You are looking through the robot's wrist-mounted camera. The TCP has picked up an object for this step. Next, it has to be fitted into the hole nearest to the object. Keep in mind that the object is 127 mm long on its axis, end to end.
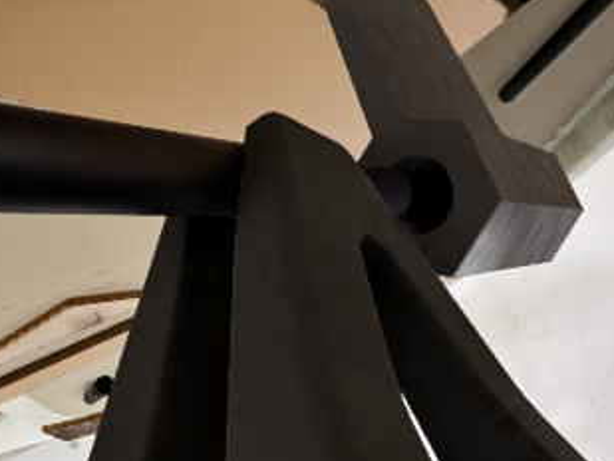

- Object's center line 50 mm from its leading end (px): (140, 170)
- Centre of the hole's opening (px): (416, 194)
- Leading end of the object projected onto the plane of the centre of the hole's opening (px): (398, 194)
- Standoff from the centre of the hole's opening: 2 mm
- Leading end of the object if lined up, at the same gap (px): (410, 193)
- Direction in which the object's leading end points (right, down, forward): [0.41, 0.20, 0.89]
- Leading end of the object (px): (391, 194)
